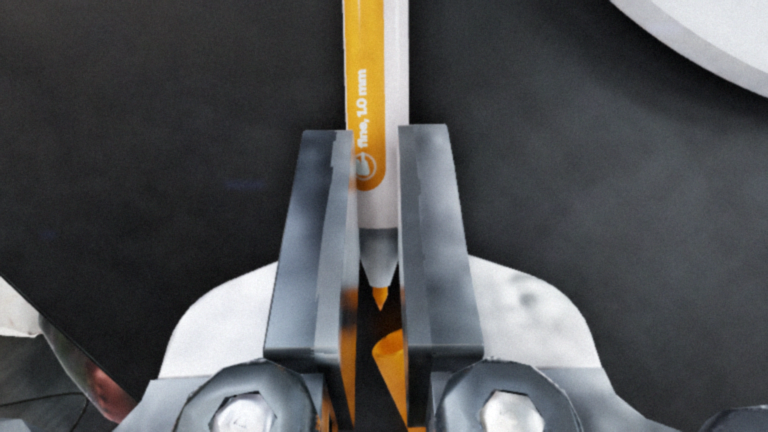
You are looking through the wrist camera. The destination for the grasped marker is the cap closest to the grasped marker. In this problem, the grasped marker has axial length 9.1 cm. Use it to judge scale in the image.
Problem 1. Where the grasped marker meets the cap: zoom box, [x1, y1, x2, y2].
[260, 102, 590, 432]
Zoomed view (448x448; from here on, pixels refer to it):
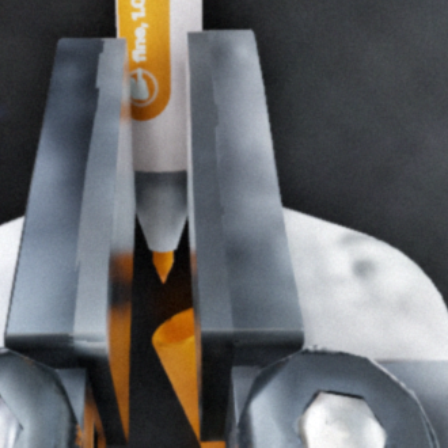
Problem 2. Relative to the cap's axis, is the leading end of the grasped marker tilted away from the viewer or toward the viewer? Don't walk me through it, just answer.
away
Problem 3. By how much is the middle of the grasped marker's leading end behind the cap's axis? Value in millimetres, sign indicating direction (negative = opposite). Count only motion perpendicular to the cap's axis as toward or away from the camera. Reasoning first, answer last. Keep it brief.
Leading end at (163, 284), cap at (185, 325)
Gap along the axis ≈ 7.8 mm
Pushed straight in, it lands at (187, 335)
Its miss has a component of 9.9 px toward the viewer
Scale that way ≈ 3.02 px/mm
Offset = 9.9 / 3.02 = 3.3 mm
=> -3.3
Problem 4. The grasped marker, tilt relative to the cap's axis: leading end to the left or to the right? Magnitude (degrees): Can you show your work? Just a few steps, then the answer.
Leading end at (163, 284)
30 mm back along its center line: (159, 53)
If it were straight, that would be at (65, 74)
The difference has a component of 92.8 px to the right
At about 8.04 px/mm, that's 92.8 / 8.04 = 11.5 mm
Its tail end leans asin(11.5 / 30) = 23° that way, so its leading end points to the left
=> 23 deg left
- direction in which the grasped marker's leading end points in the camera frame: [0.02, 0.99, 0.17]
